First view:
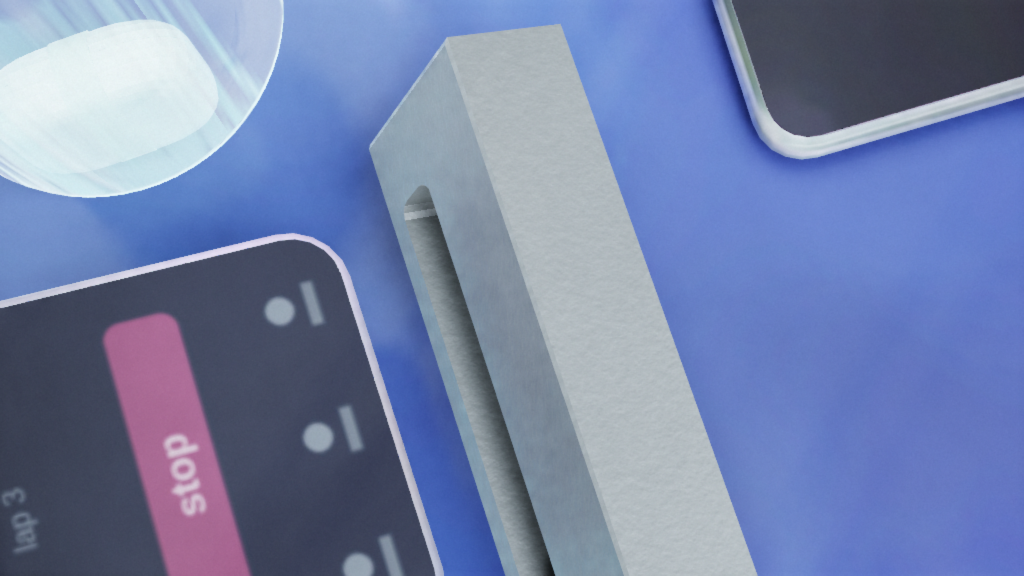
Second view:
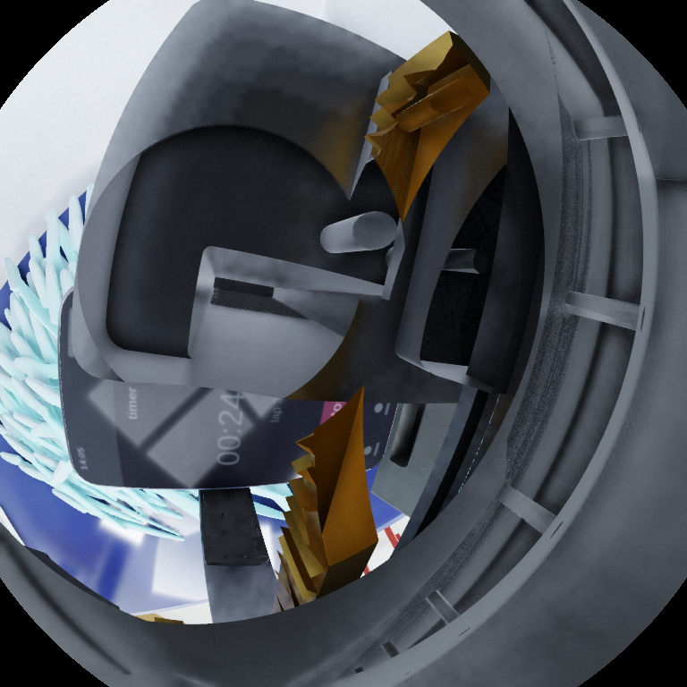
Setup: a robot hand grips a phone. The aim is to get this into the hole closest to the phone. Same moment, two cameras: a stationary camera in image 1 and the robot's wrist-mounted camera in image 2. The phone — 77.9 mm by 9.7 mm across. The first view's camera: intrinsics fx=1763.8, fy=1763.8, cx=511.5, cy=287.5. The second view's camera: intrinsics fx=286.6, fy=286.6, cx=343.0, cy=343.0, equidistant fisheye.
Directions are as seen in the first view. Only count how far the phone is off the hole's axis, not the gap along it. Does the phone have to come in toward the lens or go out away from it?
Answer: in
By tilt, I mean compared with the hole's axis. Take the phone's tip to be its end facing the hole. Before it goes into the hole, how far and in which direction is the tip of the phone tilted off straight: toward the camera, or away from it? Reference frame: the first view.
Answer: 11° toward the camera
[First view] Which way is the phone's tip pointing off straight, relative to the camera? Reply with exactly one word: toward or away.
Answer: toward
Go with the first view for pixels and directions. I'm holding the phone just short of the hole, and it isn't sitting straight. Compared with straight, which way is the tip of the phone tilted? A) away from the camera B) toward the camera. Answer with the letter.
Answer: B
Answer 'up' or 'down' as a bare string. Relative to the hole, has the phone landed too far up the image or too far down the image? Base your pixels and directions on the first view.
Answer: down
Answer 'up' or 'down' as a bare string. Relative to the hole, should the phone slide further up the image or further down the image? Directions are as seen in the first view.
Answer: up
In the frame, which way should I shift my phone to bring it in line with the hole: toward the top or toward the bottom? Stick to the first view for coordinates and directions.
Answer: top
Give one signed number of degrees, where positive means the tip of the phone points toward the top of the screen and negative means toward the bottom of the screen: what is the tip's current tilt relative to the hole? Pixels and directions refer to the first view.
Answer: 3
